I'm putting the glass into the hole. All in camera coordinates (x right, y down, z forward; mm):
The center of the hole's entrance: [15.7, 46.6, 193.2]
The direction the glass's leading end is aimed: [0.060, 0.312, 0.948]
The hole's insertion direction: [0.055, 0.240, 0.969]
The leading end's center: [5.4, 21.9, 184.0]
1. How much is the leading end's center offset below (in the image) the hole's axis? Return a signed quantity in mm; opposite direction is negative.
-22
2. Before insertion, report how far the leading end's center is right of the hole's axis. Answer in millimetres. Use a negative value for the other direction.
-10
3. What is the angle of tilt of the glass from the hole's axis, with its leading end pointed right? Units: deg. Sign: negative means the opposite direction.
0
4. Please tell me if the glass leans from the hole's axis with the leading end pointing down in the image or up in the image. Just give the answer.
Down
